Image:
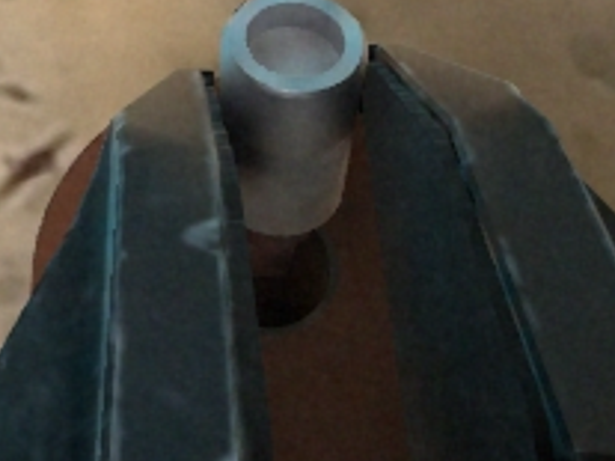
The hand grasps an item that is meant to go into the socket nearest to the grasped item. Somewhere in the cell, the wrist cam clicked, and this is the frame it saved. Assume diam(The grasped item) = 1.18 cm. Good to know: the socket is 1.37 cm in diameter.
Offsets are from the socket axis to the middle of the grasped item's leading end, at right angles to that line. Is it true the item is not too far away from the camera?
Yes
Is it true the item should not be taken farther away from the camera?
No
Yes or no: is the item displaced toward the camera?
Yes
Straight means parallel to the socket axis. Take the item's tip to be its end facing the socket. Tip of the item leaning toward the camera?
Yes
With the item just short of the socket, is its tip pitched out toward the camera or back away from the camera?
Out toward the camera
